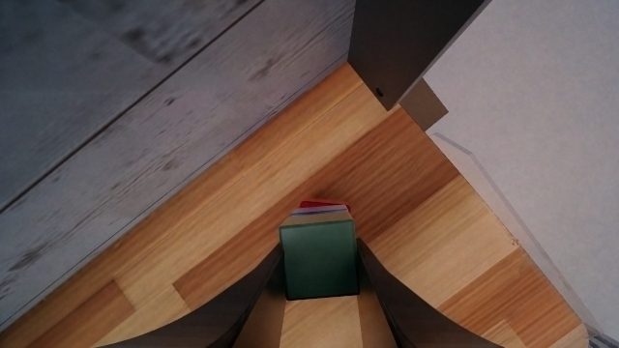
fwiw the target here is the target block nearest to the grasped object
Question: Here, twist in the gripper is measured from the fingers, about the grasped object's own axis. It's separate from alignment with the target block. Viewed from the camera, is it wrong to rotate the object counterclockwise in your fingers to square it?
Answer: Yes
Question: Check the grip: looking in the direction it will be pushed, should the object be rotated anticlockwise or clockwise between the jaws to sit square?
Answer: It should be rotated clockwise between the jaws.
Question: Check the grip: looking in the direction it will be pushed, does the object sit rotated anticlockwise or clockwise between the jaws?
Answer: It sits rotated anticlockwise between the jaws.
